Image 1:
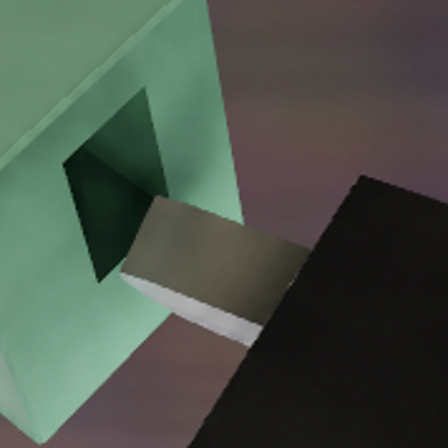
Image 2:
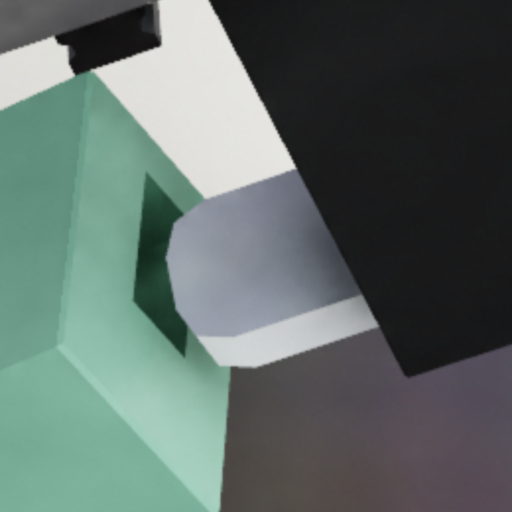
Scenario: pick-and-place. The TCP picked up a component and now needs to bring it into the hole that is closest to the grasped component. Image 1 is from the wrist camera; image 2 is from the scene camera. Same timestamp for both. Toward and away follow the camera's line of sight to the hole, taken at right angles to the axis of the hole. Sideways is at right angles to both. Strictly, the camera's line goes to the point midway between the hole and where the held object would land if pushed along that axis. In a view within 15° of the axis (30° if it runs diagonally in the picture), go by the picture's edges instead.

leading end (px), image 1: (153, 251)
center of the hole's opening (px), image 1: (120, 188)
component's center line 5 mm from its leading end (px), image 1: (203, 271)
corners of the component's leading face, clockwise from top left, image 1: (140, 189), (198, 238), (165, 310), (104, 265)
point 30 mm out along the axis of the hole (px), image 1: (413, 399)
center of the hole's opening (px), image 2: (165, 263)
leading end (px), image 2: (182, 298)
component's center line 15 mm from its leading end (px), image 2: (325, 251)
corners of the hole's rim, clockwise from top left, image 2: (145, 170), (196, 228), (185, 358), (132, 300)
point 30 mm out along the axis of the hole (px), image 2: (422, 153)
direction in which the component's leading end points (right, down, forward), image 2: [-0.93, 0.31, 0.21]
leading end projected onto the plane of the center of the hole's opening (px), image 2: (159, 308)
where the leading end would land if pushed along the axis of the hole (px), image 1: (128, 233)
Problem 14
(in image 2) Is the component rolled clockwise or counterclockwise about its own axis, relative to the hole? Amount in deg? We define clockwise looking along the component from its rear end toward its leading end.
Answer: counterclockwise, 19°
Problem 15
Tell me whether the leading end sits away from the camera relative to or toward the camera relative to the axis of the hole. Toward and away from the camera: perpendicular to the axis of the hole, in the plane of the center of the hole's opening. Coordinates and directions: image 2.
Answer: toward
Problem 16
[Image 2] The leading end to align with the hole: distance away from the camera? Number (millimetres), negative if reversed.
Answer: +5.4
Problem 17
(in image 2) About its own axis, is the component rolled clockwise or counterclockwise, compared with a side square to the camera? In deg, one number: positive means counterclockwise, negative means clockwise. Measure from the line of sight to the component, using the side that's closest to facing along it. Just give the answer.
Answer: -31
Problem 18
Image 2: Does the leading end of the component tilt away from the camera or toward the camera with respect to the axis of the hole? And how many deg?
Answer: toward, 13°
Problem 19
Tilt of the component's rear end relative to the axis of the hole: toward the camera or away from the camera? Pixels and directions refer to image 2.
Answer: away
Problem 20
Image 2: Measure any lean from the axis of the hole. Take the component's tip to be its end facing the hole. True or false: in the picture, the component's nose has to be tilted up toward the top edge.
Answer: False
